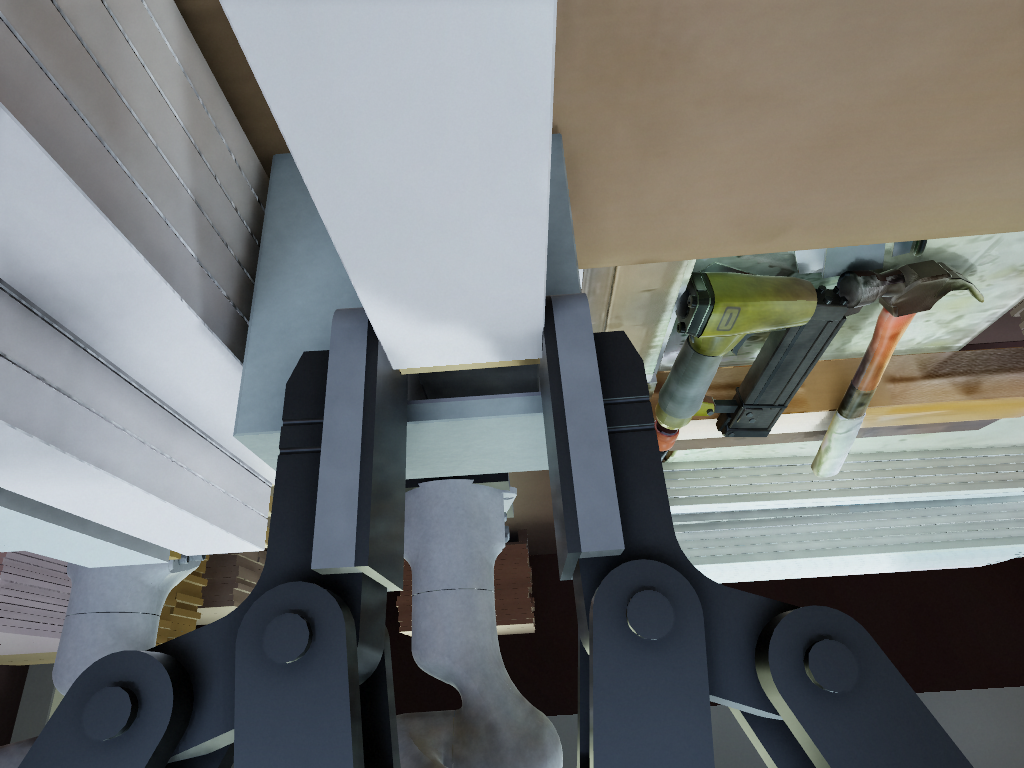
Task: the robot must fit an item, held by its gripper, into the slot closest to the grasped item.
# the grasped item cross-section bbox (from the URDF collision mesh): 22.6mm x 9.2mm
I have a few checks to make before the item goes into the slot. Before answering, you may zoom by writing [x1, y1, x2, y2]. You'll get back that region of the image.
[220, 0, 770, 550]
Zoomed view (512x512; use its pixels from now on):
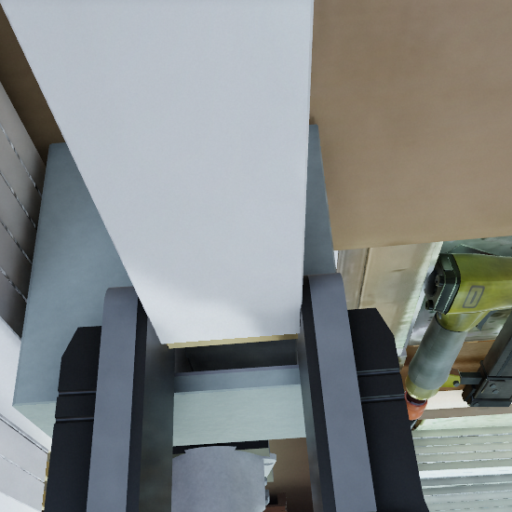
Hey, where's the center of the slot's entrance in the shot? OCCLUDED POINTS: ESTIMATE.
[236, 344]
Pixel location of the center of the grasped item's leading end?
[232, 331]
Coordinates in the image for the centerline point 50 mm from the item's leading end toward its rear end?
[187, 100]
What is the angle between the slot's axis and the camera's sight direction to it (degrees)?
27°
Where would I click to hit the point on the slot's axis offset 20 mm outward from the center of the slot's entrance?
[224, 287]
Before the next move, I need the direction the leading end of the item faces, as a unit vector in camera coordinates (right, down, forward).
[0.03, 0.40, 0.91]
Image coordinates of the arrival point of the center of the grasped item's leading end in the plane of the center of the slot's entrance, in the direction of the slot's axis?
[237, 352]
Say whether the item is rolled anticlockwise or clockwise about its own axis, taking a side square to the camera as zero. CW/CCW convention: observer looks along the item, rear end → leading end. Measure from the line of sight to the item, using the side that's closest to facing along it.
Clockwise
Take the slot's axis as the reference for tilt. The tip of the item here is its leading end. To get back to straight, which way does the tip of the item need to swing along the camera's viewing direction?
Toward the camera
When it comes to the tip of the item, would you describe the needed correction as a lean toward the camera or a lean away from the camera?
Toward
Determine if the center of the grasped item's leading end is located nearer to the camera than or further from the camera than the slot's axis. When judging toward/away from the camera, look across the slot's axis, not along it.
Nearer
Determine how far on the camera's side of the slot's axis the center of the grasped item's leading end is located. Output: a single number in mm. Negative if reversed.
+1.7
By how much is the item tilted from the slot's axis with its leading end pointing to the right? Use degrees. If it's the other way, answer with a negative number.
0
